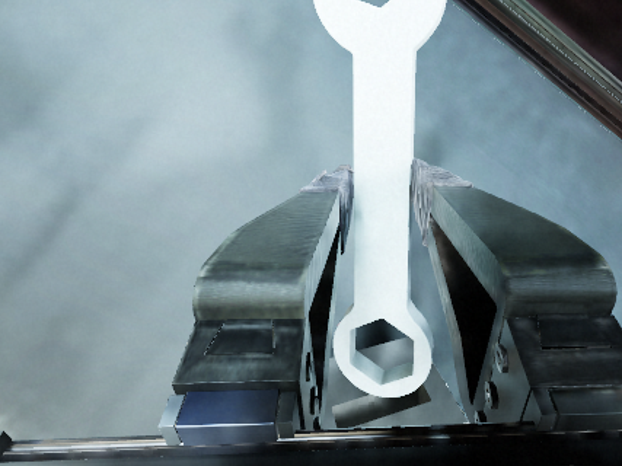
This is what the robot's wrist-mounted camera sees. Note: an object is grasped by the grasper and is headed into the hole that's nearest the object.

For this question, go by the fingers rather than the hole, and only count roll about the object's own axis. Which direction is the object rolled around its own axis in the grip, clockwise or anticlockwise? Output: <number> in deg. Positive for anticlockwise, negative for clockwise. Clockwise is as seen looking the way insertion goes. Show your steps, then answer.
Across its leading end, its midline runs from [364, 385] to [401, 391]
Square in the fingers, that would run from [363, 389] to [401, 388]
So it's rolled about 15° clockwise
So: -15

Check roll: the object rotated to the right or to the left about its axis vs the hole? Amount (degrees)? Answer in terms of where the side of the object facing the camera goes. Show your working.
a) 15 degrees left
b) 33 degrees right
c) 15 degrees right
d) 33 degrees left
Across its leading end, its midline runs from [364, 385] to [401, 391]
Matched to the hole, that would run from [364, 393] to [400, 384]
So it's rolled about 33° to the left
So: d

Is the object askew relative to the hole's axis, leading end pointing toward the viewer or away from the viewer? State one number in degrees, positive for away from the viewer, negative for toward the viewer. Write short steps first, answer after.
If it were straight, the object would be seen about 40° from end-on
It's seen about 51° from end-on
Its rear end leans 51 - 40 = 11° away from the viewer, so its leading end points toward the viewer
So: -11

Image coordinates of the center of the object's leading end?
[382, 388]

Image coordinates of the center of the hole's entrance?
[381, 403]

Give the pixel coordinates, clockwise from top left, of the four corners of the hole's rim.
[331, 406], [420, 379], [431, 400], [338, 432]

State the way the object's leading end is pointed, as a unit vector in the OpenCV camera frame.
[0.00, 0.99, 0.17]

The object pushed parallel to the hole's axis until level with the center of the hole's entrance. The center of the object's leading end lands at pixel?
[382, 404]
